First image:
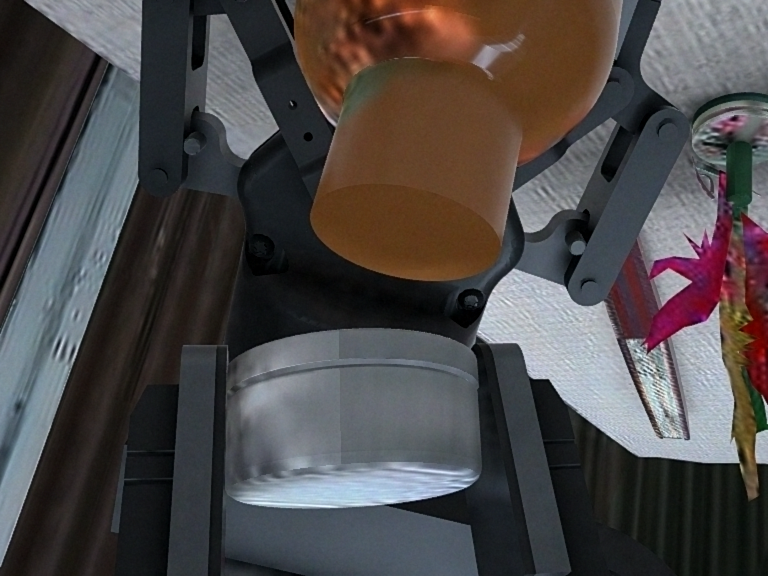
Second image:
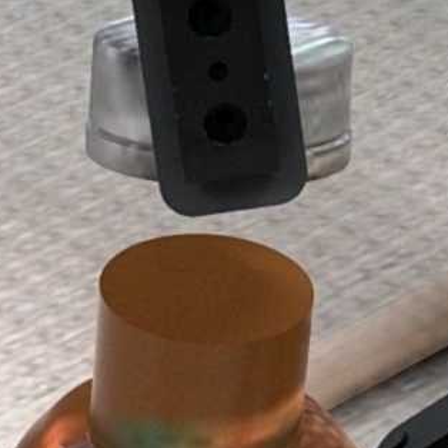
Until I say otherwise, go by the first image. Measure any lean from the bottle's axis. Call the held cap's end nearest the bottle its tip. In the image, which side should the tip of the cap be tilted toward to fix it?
Right
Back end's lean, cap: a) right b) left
a
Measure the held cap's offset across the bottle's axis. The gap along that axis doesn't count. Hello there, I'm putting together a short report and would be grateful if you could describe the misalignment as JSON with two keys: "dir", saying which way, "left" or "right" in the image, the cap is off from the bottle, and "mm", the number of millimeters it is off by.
{"dir": "left", "mm": 4.1}
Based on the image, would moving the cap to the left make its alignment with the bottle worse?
Yes
